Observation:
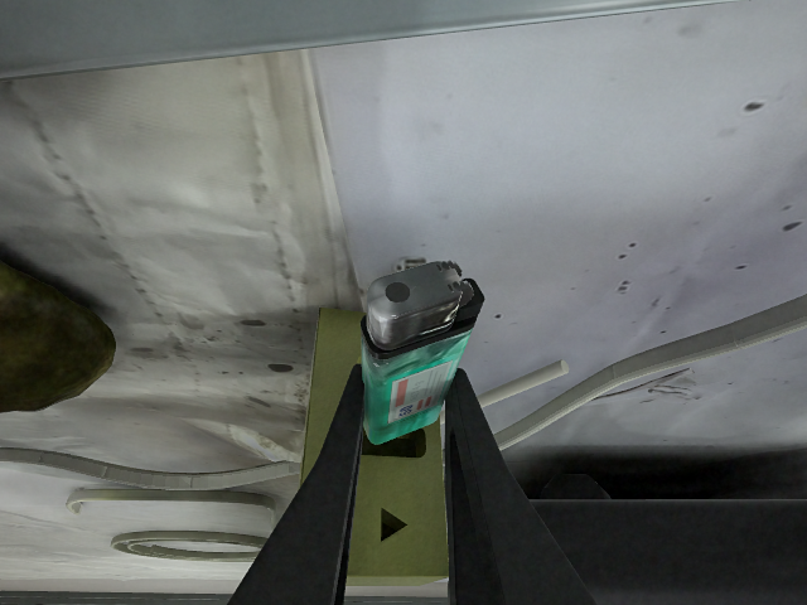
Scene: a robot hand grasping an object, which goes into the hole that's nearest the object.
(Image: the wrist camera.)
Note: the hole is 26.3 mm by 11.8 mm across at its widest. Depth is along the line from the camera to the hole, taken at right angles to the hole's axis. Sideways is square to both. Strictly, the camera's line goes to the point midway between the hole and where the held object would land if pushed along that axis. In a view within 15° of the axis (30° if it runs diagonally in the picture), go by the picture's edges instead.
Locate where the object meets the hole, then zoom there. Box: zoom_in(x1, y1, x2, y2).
zoom_in(320, 270, 560, 510)
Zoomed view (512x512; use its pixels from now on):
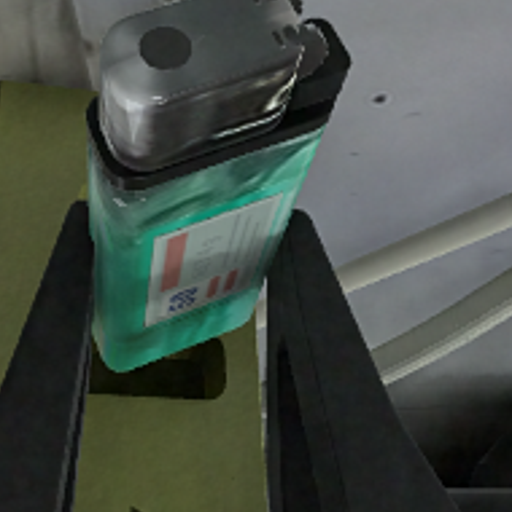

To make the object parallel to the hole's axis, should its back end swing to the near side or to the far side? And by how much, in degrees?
6.4° to the far side

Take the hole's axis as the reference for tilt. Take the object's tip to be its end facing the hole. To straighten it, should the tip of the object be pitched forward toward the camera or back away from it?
The tip should be pitched forward toward the camera.

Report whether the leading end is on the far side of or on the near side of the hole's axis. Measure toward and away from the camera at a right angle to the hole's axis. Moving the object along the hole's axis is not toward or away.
far side

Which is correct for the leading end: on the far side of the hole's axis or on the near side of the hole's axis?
far side

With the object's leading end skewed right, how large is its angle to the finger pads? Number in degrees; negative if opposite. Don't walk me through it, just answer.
0.4

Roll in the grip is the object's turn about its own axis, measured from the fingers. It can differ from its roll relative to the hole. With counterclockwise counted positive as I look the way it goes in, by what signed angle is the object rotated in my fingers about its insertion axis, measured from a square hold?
23.8°

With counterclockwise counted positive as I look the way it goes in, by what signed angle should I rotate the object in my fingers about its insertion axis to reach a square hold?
-23.8°

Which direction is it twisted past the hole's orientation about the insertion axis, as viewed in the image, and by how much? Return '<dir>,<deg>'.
counterclockwise,22.2
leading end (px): (172,319)
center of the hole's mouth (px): (149,361)
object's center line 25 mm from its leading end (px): (183,258)
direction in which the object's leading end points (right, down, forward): [-0.07, 0.54, 0.84]
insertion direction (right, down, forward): [-0.22, 0.56, 0.80]
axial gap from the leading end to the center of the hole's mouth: 15.1 mm
